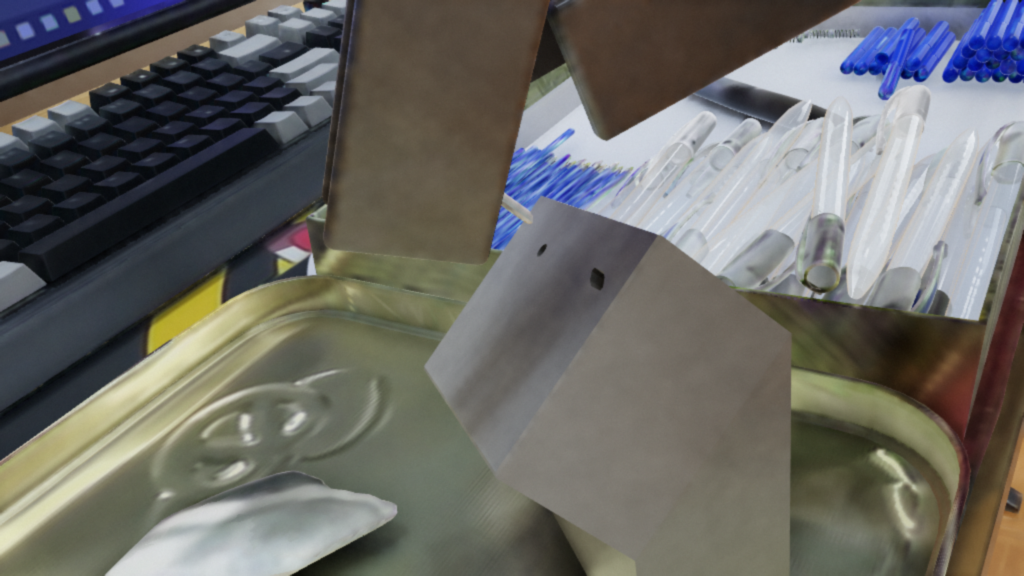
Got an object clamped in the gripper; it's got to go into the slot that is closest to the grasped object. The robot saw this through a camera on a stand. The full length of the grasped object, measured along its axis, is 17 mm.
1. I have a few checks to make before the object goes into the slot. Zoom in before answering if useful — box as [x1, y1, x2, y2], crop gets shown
[450, 140, 650, 340]
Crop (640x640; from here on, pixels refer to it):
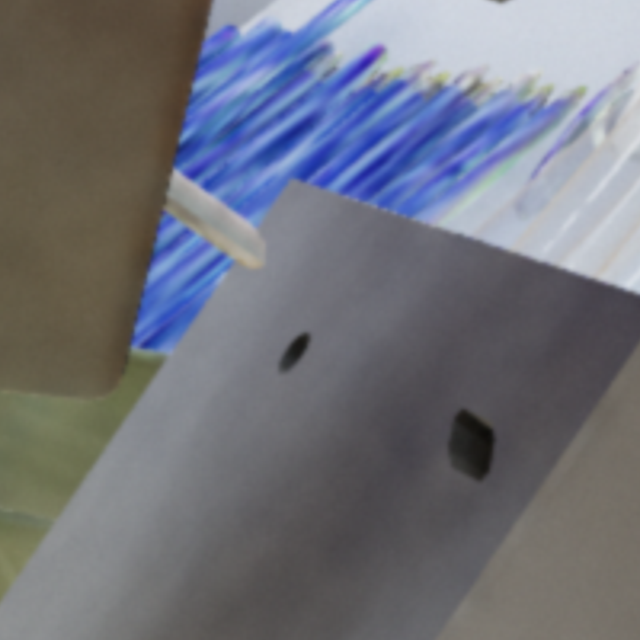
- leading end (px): (258, 253)
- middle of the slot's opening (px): (471, 444)
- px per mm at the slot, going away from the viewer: 7.1
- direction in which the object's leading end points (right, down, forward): [0.78, 0.53, 0.32]
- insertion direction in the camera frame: [0.78, 0.53, 0.33]
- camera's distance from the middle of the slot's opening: 16.8 cm
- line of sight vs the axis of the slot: 67°
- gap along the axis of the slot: 16.3 mm
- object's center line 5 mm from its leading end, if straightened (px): (184, 200)
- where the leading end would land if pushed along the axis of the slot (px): (490, 419)
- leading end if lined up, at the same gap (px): (239, 279)
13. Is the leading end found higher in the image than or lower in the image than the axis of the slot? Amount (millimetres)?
1.7 mm higher
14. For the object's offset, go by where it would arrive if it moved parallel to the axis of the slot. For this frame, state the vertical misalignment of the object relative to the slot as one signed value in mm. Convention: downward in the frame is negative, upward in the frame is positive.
+1.7 mm
